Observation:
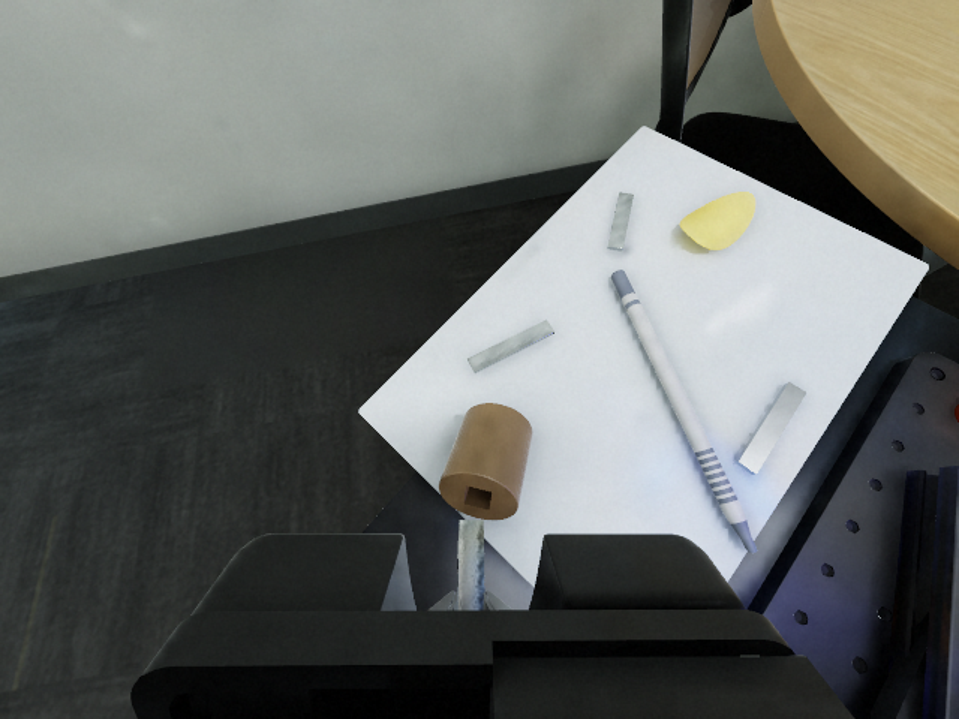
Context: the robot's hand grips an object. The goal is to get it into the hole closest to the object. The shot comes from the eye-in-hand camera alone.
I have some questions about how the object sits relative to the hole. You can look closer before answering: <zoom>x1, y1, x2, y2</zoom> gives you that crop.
<zoom>350, 460, 530, 640</zoom>
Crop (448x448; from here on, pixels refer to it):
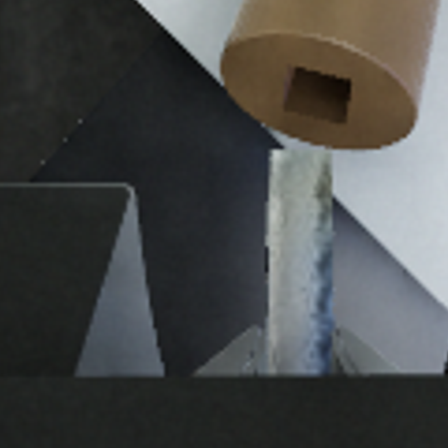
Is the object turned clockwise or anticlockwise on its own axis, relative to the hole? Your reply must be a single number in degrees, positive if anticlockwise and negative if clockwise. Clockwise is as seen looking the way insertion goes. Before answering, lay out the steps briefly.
Across its leading end, its midline runs from (269, 165) to (328, 166)
Matched to the hole, that would run from (269, 165) to (328, 166)
So it's rolled about 0°
So: 0
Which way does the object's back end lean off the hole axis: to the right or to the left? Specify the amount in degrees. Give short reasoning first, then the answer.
Leading end at (299, 166)
20 mm back along its center line: (298, 296)
If it were straight, that would be at (264, 289)
The difference has a component of 34.8 px to the right
At about 6.56 px/mm, that's 34.8 / 6.56 = 5.3 mm
Its back end leans asin(5.3 / 20) = 15° that way, so its leading end points to the left
So: 15° right
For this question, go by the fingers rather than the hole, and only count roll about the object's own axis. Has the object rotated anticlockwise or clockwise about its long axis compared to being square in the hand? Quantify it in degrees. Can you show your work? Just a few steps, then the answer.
Across its leading end, its midline runs from (269, 165) to (328, 166)
Square in the fingers, that would run from (269, 166) to (328, 166)
So it's rolled about 2° clockwise
So: 2° clockwise
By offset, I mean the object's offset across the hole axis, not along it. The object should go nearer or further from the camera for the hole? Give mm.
Further, 2.6 mm.
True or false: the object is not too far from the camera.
True
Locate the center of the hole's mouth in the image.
(316, 95)
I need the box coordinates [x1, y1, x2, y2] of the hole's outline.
[282, 62, 352, 126]
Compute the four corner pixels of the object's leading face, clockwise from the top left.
(270, 147), (331, 148), (326, 183), (269, 182)
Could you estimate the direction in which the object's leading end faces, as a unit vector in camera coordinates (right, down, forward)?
[-0.01, -0.70, 0.71]
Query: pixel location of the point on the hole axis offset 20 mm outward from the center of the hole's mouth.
(285, 202)
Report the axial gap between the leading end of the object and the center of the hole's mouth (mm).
14.5
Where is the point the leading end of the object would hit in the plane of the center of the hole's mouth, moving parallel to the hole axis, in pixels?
(320, 89)
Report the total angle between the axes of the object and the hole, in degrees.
15
